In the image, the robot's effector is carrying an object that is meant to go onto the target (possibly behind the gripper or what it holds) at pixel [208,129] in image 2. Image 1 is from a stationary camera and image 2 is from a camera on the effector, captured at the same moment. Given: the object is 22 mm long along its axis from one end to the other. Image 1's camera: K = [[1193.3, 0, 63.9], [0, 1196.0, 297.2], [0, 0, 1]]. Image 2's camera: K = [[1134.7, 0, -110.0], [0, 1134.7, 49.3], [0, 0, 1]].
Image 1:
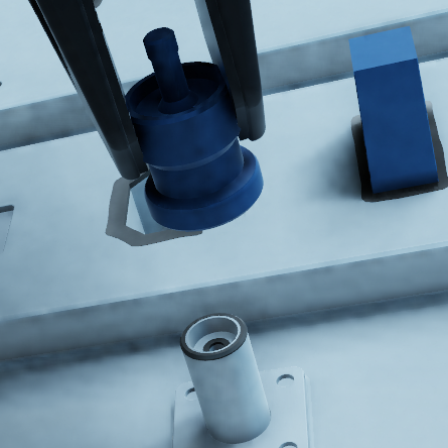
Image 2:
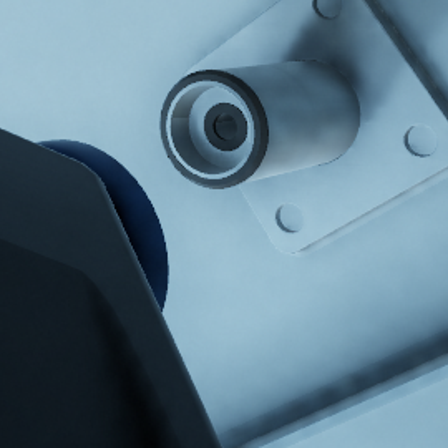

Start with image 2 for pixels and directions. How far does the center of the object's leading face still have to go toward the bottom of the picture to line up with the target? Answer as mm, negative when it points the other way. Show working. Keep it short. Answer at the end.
Leading end at [73, 252], target at [208, 129]
Gap along the axis ≈ 16.4 mm
Pushed straight on, it lands at [215, 213]
Its miss has a component of 83.3 px toward the bottom of the picture
Scale that way ≈ 14.5 px/mm
Offset = 83.3 / 14.5 = 5.7 mm
=> -5.7
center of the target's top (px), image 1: [212, 333]
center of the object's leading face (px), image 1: [206, 197]
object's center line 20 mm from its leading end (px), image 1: [161, 47]
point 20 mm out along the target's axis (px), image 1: [172, 201]
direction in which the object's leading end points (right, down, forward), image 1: [0.31, 0.75, 0.58]
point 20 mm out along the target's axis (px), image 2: [27, 161]
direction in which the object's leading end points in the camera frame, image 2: [0.71, -0.03, 0.70]
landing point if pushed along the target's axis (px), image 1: [236, 303]
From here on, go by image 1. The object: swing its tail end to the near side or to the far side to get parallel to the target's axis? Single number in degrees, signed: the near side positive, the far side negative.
0
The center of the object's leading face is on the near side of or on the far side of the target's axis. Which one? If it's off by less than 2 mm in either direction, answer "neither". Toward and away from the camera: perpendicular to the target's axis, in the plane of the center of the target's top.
far side
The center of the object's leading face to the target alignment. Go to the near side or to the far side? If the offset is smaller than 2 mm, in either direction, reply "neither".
near side
